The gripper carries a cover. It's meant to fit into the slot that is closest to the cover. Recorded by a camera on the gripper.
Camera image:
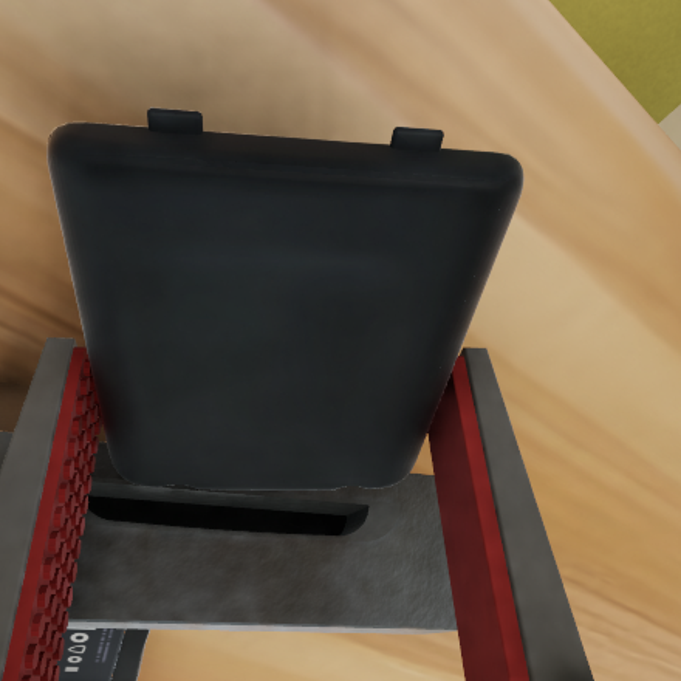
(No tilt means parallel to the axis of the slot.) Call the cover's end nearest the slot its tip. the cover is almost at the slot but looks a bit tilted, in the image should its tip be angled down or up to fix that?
its tip should be angled up.
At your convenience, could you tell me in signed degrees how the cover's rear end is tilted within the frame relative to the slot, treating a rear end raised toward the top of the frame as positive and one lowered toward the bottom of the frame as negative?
+15°
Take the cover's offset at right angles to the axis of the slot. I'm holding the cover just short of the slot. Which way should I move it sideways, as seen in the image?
Left.
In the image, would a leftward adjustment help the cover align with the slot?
Yes
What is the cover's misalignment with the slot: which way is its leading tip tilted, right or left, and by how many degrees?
Right, 14 degrees
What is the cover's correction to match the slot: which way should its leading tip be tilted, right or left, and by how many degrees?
Left, 14 degrees
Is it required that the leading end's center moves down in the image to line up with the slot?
yes
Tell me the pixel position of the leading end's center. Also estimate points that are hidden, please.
(265, 480)
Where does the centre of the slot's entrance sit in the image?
(233, 511)
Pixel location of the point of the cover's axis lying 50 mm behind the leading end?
(280, 333)
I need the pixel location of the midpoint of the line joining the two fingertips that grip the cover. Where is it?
(273, 357)
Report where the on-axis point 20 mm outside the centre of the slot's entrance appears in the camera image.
(256, 493)
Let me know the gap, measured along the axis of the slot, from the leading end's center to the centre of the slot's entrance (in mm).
9.6 mm
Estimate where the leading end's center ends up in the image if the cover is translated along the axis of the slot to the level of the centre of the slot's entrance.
(254, 489)
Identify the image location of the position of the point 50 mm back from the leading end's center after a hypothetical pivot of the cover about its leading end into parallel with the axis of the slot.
(352, 411)
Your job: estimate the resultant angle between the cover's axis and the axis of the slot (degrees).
21°
